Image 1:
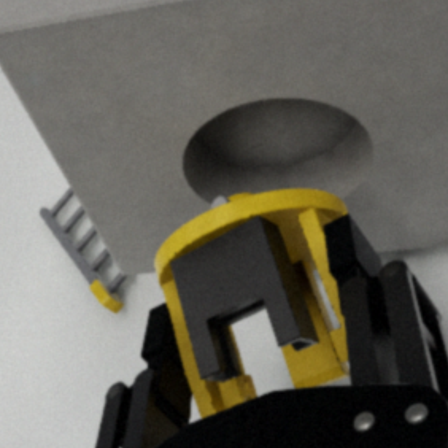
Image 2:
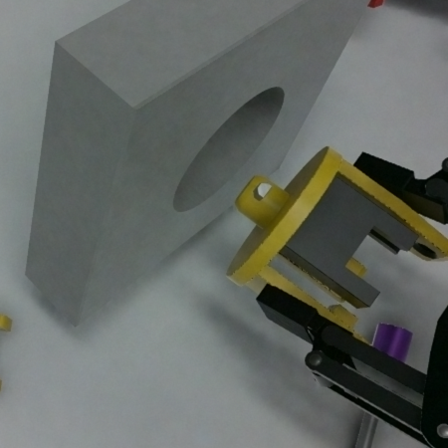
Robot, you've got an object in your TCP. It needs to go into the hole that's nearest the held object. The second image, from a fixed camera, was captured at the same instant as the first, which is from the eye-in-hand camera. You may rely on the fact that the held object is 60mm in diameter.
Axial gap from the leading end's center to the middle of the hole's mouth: 16.8 mm
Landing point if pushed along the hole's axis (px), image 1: (236, 161)
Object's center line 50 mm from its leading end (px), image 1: (287, 354)
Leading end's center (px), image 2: (244, 188)
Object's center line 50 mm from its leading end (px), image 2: (357, 271)
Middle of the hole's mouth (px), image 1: (276, 164)
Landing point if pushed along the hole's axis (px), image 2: (210, 160)
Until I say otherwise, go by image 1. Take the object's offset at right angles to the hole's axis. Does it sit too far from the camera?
No.
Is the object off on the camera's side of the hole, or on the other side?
the camera's side
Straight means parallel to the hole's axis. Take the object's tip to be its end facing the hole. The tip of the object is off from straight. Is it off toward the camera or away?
toward
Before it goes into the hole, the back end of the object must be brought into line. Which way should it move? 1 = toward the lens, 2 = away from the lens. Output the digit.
1
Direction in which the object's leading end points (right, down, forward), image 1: [-0.23, -0.85, 0.47]
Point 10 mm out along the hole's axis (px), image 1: (278, 189)
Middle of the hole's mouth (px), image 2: (229, 151)
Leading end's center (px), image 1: (237, 203)
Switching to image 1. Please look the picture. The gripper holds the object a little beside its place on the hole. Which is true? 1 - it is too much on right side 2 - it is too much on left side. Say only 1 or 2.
2
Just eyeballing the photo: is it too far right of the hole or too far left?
It's too far left.
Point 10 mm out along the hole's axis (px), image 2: (248, 168)
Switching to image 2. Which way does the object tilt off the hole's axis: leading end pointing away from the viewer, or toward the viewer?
Toward
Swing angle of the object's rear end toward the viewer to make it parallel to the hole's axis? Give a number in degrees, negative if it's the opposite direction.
+16
